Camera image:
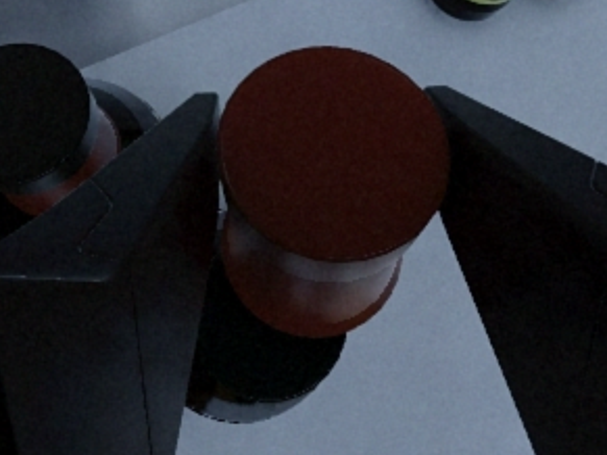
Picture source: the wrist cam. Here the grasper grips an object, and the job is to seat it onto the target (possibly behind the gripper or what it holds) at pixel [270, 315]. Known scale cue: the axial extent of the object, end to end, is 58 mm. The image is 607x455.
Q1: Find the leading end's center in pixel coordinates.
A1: (311, 240)
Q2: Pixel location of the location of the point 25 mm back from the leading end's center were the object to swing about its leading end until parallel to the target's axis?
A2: (335, 230)
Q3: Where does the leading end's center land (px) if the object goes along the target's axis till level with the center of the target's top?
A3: (307, 241)
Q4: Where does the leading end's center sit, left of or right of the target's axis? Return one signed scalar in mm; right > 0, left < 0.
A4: 8.1
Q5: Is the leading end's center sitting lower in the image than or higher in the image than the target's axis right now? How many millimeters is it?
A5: 14.7 mm higher
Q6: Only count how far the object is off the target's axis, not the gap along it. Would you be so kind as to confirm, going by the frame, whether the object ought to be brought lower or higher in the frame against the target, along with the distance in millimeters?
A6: Lower, 14.7 mm
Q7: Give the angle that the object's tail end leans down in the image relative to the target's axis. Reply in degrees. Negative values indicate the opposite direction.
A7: -8
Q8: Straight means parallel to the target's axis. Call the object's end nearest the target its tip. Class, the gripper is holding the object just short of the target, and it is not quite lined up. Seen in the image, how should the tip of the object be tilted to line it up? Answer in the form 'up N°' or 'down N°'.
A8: up 8°
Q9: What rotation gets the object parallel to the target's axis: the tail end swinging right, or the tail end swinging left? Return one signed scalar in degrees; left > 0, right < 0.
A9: -6
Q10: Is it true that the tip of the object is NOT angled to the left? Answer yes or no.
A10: yes
